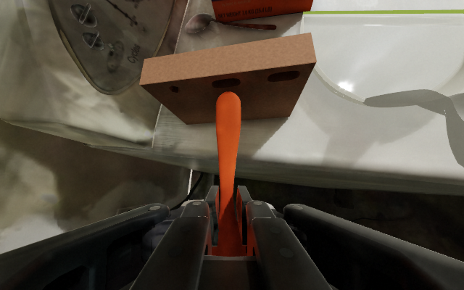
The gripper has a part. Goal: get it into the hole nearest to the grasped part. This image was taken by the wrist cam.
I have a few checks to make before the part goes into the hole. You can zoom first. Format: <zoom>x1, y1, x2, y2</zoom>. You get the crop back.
<zoom>150, 50, 300, 200</zoom>
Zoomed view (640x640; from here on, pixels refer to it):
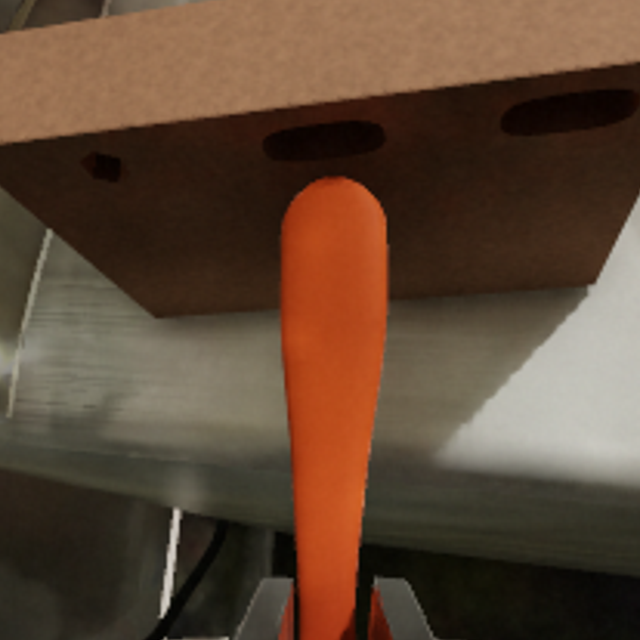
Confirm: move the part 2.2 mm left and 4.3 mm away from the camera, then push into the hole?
Not yet. That move goes the wrong way. Tilt the part's rear end 7° towards the camera, pivoting on its leading end. Move the part 2.2 mm left and 4.3 mm towards the camera. Then push it straight in.
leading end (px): (333, 183)
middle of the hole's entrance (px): (323, 142)
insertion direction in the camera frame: [0.00, -0.96, 0.27]
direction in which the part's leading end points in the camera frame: [-0.01, -0.99, 0.16]
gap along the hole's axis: 6.9 mm
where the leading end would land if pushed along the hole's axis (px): (333, 155)
